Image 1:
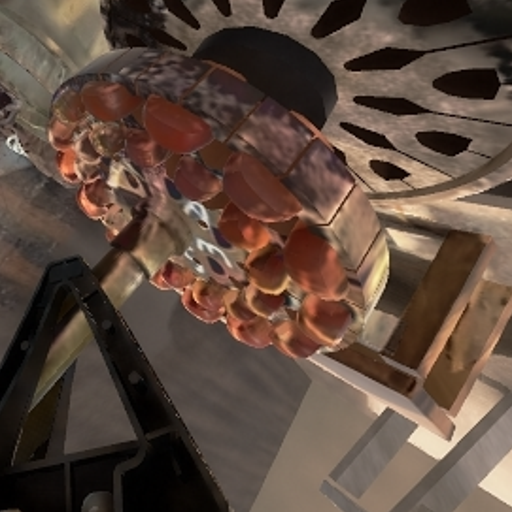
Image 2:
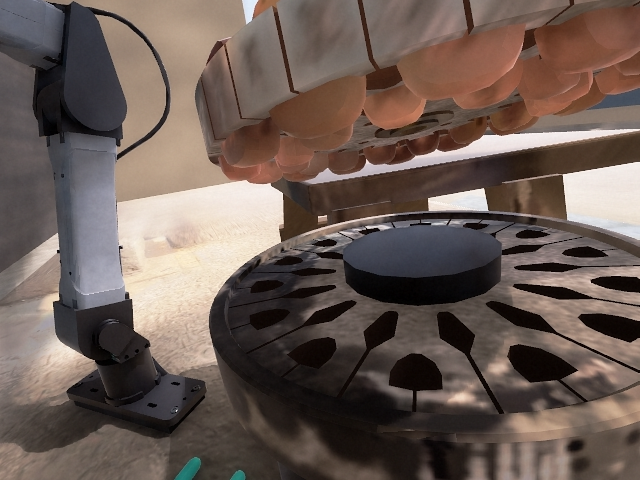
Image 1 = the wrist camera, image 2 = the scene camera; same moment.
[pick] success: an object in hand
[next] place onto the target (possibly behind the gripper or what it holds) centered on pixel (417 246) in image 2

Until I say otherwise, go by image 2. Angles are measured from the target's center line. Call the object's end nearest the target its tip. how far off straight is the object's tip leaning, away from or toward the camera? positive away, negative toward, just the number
-11°

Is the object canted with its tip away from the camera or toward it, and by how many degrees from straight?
Tip toward the camera, 11°

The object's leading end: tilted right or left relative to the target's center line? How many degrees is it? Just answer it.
Right, 7°

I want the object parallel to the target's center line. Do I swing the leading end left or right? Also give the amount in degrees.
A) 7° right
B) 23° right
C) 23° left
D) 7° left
D

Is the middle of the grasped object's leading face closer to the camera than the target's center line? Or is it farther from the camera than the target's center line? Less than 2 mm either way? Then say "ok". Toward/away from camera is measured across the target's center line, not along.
Closer

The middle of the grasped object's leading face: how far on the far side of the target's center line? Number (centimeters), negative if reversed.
-1.08

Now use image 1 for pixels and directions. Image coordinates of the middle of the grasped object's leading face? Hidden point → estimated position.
(198, 185)

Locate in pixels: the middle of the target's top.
(246, 100)

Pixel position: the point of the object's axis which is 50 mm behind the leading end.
(118, 273)

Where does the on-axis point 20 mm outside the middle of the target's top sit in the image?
(222, 136)

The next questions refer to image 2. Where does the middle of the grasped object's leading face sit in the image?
(416, 145)

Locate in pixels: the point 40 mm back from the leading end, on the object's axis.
(393, 22)

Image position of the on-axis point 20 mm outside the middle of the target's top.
(414, 196)

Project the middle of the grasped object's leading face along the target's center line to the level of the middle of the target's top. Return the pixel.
(422, 255)

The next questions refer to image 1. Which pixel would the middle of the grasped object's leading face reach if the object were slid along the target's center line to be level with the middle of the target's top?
(243, 115)

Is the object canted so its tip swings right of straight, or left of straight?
Right

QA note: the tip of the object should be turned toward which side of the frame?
Left
